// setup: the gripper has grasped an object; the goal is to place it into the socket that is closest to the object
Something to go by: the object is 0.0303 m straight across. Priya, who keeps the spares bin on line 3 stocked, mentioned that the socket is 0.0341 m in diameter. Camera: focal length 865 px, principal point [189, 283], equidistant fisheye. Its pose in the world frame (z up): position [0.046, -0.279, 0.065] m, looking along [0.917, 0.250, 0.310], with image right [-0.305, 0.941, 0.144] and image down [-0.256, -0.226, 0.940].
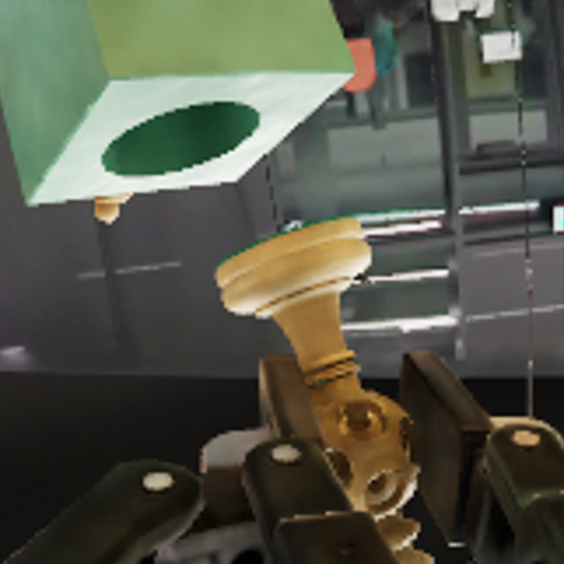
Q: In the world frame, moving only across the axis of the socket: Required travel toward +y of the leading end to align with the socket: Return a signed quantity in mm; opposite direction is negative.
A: -13
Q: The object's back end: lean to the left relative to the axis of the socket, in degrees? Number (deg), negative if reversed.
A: -0.7
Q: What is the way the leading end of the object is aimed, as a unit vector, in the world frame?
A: [0.48, -0.03, -0.88]
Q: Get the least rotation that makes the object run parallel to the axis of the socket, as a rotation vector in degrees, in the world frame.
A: [2, -3, 1]
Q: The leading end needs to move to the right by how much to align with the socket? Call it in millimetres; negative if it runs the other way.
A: -14
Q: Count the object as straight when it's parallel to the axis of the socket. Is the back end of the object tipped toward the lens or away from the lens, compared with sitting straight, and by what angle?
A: Away from the lens, 3.3°
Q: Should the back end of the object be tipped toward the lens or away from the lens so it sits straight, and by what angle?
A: Toward the lens, 3.3°
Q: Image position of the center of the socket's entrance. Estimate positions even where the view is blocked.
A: [181, 142]
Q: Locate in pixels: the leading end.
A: [285, 242]
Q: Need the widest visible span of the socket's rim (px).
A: 165
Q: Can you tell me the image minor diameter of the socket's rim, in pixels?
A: 61
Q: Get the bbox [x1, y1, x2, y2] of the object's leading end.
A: [213, 213, 357, 268]
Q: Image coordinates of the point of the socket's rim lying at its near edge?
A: [168, 111]
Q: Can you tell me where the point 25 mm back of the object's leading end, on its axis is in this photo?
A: [326, 364]
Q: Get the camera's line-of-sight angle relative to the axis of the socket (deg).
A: 68.7
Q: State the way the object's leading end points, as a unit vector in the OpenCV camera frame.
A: [-0.30, -0.94, 0.16]
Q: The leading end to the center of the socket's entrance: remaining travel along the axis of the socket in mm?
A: 27 mm
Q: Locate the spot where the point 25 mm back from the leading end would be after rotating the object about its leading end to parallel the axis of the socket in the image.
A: [325, 364]
